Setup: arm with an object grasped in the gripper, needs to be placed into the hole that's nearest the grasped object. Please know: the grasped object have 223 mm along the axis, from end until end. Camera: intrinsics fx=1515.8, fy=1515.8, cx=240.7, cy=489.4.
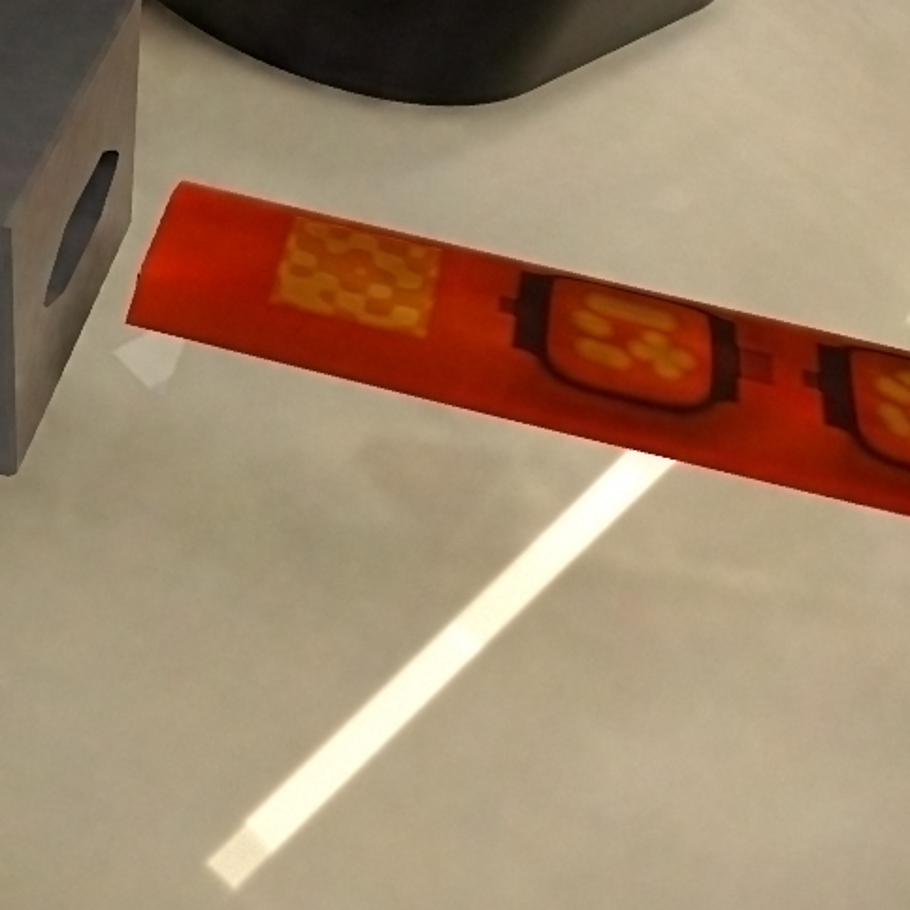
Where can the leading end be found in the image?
(152, 244)

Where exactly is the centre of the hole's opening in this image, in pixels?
(83, 221)

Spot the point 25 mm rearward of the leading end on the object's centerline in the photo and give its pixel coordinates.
(421, 309)

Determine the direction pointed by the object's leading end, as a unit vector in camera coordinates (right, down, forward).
[-0.97, -0.24, 0.03]

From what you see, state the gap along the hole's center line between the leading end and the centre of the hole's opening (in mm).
7.0

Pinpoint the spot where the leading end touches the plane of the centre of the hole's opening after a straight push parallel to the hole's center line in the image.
(78, 228)

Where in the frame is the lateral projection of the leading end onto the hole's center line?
(157, 236)

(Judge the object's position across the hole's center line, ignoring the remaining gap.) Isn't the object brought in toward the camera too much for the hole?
Yes

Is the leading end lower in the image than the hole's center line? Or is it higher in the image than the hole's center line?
Lower

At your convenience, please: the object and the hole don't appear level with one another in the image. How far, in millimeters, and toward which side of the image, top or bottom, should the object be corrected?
Toward the top, 0.8 mm

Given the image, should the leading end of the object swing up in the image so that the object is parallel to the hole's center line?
No

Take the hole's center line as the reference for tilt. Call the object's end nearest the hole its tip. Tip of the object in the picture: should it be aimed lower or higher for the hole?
lower

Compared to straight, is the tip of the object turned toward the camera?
Yes
